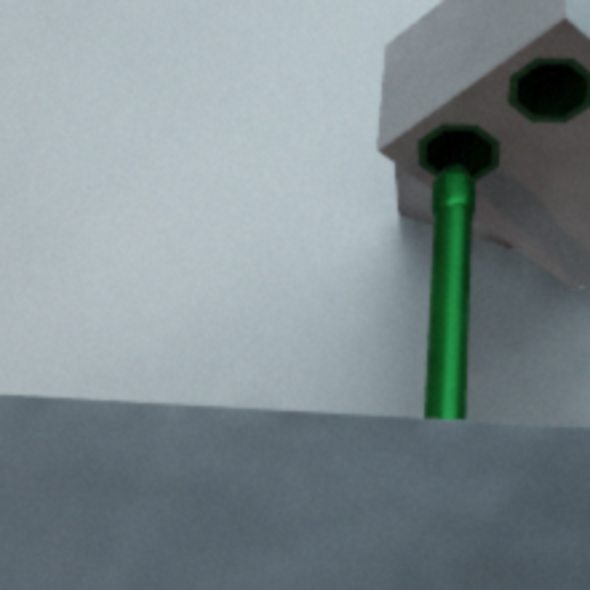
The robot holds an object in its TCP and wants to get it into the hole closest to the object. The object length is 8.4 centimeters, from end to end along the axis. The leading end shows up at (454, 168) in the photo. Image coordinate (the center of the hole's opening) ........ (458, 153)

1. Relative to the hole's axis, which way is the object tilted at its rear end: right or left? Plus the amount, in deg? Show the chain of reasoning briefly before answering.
Leading end at (454, 168)
30 mm back along its center line: (447, 349)
If it were straight, that would be at (449, 339)
The difference has a component of 1.2 px left
At about 7.79 px/mm, that's 1.2 / 7.79 = 0.2 mm
Its rear end leans asin(0.2 / 30) = 0° that way
=> 0°
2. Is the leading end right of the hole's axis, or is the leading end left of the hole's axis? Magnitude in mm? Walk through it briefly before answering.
Leading end at (454, 168), hole at (458, 153)
Gap along the axis ≈ 4.5 mm
Pushed straight in, it lands at (455, 145)
Its miss has a component of 3.4 px left
Scale that way ≈ 6.97 px/mm
Offset = 3.4 / 6.97 = 0.5 mm
=> Left, 0.5 mm
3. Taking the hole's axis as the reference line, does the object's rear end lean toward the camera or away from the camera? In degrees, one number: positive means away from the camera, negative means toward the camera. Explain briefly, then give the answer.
If it were straight, the object would be seen about 46° from end-on
It's seen about 51° from end-on
Its rear end leans 51 - 46 = 5° away from the camera, so its leading end points toward the camera
=> 5
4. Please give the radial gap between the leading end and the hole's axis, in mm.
1.7 mm
